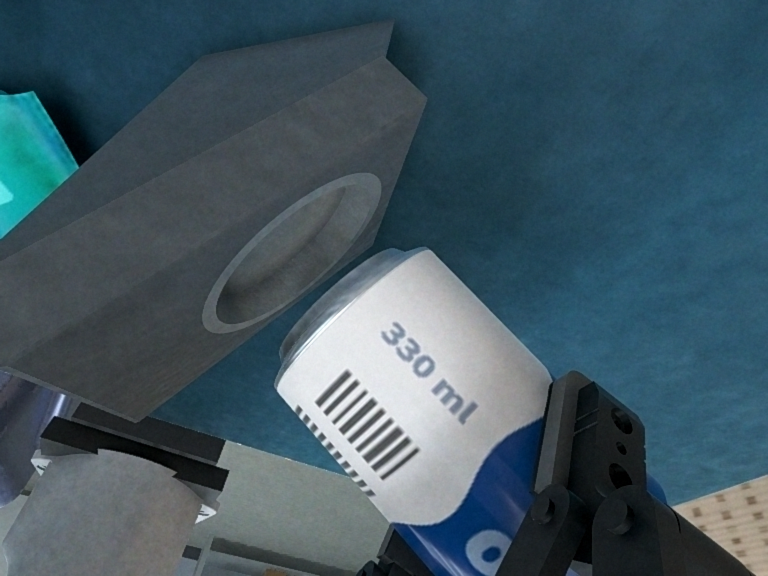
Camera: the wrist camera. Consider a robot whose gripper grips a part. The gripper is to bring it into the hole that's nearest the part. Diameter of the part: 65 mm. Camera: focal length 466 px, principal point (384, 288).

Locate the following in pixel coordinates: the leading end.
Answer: (340, 302)

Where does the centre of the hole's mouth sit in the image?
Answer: (299, 257)

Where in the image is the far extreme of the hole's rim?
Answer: (317, 277)

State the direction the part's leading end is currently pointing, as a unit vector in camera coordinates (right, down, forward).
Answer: [-0.68, -0.72, 0.15]

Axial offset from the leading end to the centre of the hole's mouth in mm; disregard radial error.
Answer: 21.9 mm

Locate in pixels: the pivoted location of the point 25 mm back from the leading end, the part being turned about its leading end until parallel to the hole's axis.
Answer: (392, 360)

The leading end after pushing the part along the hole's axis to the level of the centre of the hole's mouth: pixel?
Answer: (296, 254)

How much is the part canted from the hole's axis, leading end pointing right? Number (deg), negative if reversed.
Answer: 0

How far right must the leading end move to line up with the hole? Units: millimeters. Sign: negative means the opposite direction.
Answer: 0.0

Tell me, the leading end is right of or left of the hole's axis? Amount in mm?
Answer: 0.0 mm

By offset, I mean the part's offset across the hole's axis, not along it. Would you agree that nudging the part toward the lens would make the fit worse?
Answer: Yes

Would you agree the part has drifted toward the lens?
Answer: Yes
